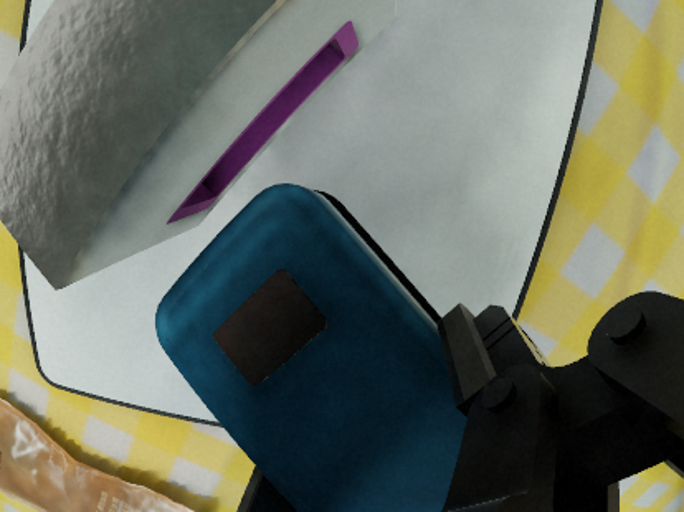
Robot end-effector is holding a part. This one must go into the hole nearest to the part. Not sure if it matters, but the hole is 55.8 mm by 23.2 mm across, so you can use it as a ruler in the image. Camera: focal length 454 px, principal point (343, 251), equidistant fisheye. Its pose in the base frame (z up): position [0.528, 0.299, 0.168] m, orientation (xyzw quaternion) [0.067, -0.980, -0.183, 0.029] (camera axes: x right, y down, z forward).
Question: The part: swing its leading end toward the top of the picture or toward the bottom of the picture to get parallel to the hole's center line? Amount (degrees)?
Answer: Down, 5°
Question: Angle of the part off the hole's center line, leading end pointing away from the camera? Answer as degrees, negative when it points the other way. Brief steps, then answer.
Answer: If it were straight, the part would be seen about 84° from end-on
It's seen about 72° from end-on
Its rear end leans 84 - 72 = 12° nearer to the camera, so its leading end points further from the camera
Answer: 12
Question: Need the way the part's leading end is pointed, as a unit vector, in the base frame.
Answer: [0.72, -0.55, -0.42]
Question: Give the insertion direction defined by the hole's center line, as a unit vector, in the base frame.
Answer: [0.79, -0.58, -0.20]
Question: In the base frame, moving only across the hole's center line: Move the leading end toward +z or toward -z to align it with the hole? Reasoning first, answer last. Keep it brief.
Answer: Move toward the bottom of the picture ≈ -28.2 mm, along [0.61, 0.74, 0.28]
Move further from the camera ≈ 1.8 mm, along [0.01, 0.35, -0.94]
z: -28.2 × 0.28 + 1.8 × -0.94 = -9.6 mm
Answer: -z
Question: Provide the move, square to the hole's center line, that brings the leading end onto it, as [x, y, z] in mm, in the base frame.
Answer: [-17.2, -20.3, -9.6]
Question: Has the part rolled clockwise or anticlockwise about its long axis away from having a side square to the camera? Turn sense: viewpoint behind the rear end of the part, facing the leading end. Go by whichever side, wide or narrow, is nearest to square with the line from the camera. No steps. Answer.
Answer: Anticlockwise
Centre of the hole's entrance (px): (265, 126)
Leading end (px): (226, 245)
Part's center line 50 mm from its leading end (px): (357, 403)
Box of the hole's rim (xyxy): [180, 37, 346, 209]
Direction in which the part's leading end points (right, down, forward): [-0.65, -0.75, 0.14]
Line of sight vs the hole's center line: 77°
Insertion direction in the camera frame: [-0.71, -0.70, -0.08]
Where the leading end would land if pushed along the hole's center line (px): (185, 204)
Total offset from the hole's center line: 28.3 mm
